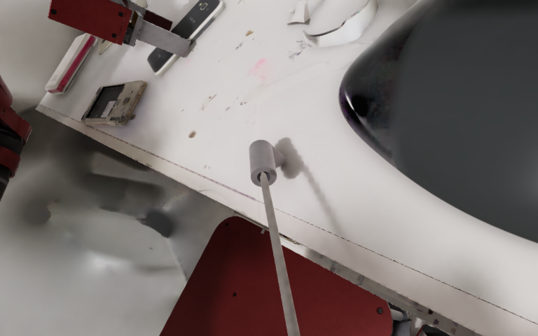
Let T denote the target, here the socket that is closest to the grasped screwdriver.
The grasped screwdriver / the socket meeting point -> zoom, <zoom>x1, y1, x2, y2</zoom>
<zoom>210, 100, 310, 200</zoom>
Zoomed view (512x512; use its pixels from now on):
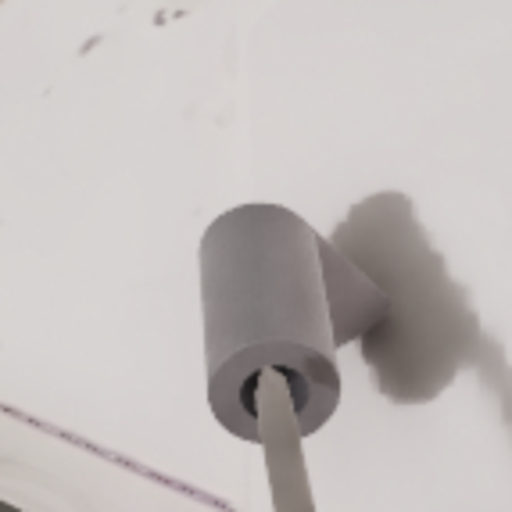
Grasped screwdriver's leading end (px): (266, 366)
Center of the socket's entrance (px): (274, 394)
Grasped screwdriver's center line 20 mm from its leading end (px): (287, 473)
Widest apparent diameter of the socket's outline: 70 px
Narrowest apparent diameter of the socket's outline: 55 px
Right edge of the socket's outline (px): (310, 389)
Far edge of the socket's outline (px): (278, 421)
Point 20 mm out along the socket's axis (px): (286, 491)
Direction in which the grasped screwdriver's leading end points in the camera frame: [-0.14, -0.63, 0.76]
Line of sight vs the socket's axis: 38°
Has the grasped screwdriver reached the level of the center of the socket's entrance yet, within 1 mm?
No
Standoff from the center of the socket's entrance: 5.8 mm
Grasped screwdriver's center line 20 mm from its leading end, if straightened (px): (278, 467)
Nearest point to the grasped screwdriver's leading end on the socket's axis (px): (278, 420)
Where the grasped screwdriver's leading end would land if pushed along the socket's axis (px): (263, 340)
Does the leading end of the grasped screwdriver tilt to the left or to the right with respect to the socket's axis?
Left
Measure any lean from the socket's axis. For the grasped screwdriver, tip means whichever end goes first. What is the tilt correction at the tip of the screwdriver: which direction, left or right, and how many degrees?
Right, 3°
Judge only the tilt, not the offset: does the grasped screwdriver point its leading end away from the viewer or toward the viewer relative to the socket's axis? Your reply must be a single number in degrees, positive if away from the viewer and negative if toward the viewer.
-3
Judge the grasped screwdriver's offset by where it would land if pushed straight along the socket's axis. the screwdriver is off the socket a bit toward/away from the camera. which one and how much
toward, 9.2 mm
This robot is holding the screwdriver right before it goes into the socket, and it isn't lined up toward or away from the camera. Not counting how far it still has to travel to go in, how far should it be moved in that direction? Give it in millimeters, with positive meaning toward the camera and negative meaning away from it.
-9.2 mm
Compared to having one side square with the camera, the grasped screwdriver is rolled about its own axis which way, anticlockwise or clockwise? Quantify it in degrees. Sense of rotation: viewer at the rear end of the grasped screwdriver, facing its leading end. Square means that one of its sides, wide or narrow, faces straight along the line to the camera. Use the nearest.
Hard to tell from this view: probably between 24° clockwise and 7° anticlockwise. I'd look again from closer, or from another side.
